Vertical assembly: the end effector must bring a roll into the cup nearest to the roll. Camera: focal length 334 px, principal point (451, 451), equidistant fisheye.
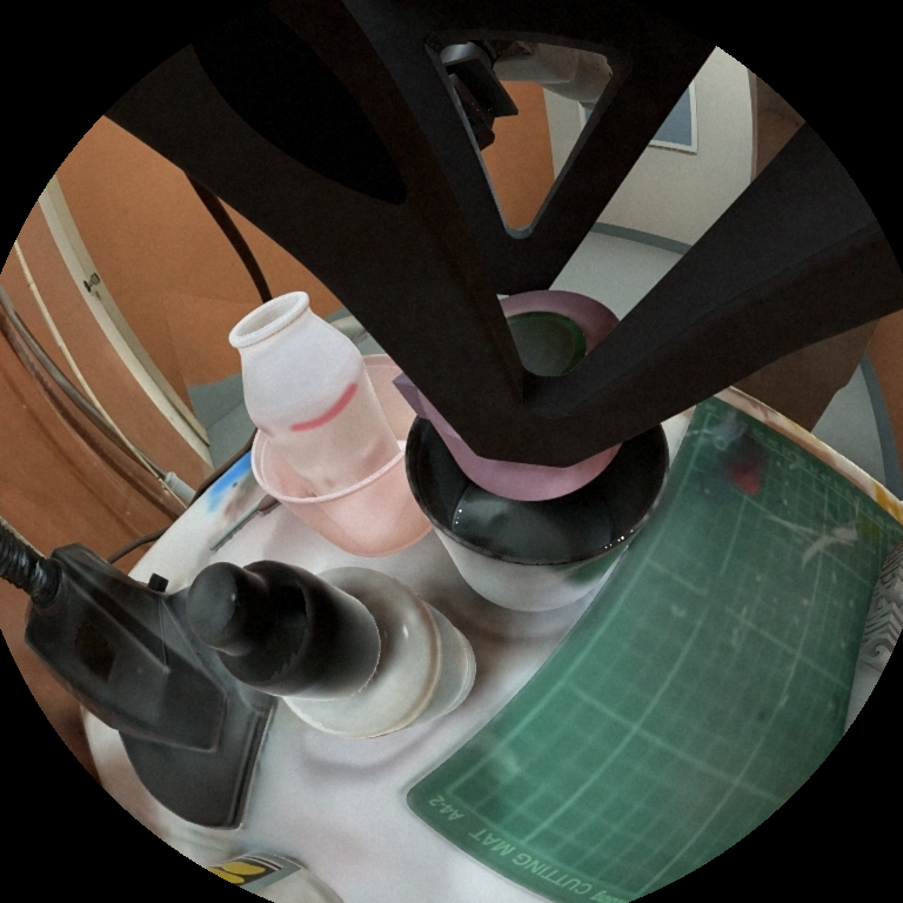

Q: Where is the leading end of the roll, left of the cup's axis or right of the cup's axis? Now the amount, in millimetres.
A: Left, 0.2 mm
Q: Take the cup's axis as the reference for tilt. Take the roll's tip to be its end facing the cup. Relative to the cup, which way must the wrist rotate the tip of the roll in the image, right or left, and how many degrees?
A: Left, 11.9 degrees
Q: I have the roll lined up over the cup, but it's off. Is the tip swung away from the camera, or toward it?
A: Away from the camera.
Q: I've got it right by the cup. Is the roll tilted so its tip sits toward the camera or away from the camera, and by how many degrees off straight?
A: Tip away from the camera, 5.9°
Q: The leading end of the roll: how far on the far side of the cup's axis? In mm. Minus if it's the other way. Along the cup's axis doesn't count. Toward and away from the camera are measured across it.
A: -0.2
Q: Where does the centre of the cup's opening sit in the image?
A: (537, 432)
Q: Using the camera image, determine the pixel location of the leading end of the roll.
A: (537, 414)
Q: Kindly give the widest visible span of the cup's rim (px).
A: 256 px
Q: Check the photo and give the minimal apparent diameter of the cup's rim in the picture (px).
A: 202 px
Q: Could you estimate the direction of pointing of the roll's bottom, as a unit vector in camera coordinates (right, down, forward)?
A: [0.39, 0.54, 0.75]
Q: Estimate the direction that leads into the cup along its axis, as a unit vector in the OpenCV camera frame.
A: [0.18, 0.63, 0.76]
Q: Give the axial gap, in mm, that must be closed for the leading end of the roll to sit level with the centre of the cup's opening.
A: 6.1 mm
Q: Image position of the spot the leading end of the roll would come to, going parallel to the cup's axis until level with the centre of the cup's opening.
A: (536, 432)
